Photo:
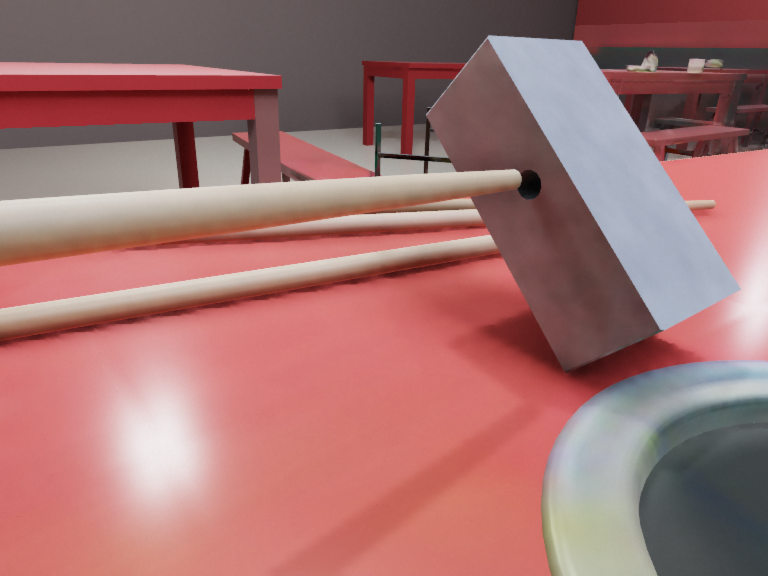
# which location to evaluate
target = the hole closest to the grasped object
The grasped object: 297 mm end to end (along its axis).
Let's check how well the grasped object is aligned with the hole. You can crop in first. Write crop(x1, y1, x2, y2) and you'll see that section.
crop(400, 90, 610, 300)
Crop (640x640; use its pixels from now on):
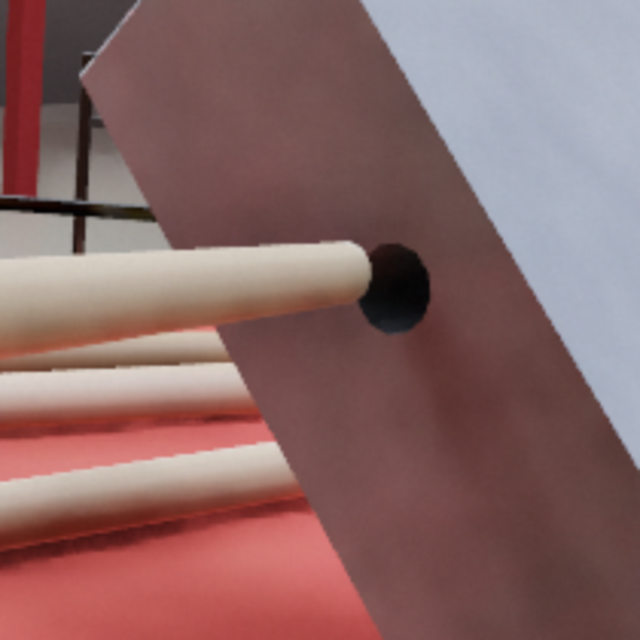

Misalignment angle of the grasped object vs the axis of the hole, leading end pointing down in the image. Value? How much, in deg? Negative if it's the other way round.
2

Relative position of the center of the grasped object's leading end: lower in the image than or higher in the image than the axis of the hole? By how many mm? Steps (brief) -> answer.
Leading end at [349, 272], hole at [392, 289]
Gap along the axis ≈ 5.8 mm
Pushed straight in, it lands at [402, 263]
Its miss has a component of 23.4 px up in the image
Scale that way ≈ 14.25 px/mm
Offset = 23.4 / 14.25 = 1.6 mm
So: Higher, 1.6 mm

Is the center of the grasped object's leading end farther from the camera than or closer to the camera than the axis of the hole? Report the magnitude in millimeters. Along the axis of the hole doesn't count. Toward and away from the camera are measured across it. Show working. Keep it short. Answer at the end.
Leading end at [349, 272], hole at [392, 289]
Gap along the axis ≈ 5.8 mm
Pushed straight in, it lands at [402, 263]
Its miss has a component of 13.0 px closer to the camera
Scale that way ≈ 11.55 px/mm
Offset = 13.0 / 11.55 = 1.1 mm
So: Closer, 1.1 mm

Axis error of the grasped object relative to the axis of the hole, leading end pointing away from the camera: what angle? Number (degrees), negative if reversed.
5

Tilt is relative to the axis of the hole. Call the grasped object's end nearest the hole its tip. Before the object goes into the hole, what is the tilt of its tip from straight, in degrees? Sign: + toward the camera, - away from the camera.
-5°
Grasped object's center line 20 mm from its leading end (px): [161, 292]
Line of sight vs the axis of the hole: 38 degrees
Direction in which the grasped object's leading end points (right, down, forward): [0.73, -0.19, 0.66]
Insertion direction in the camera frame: [0.78, -0.22, 0.59]
